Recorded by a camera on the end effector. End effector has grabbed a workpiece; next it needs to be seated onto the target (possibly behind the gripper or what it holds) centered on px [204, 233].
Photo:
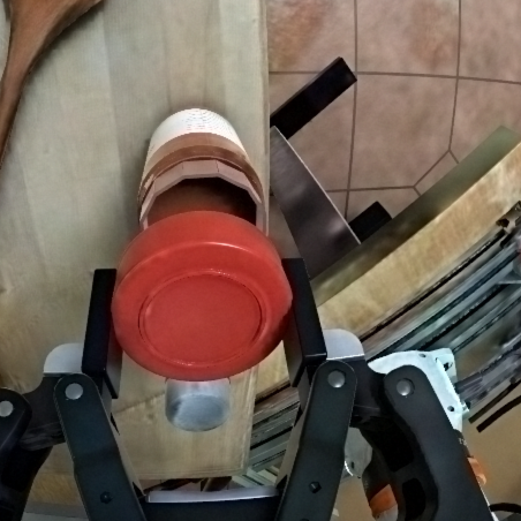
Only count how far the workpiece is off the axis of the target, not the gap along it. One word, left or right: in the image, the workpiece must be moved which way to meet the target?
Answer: right
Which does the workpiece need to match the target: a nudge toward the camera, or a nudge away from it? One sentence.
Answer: It needs a nudge toward the camera.
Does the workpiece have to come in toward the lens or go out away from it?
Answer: in
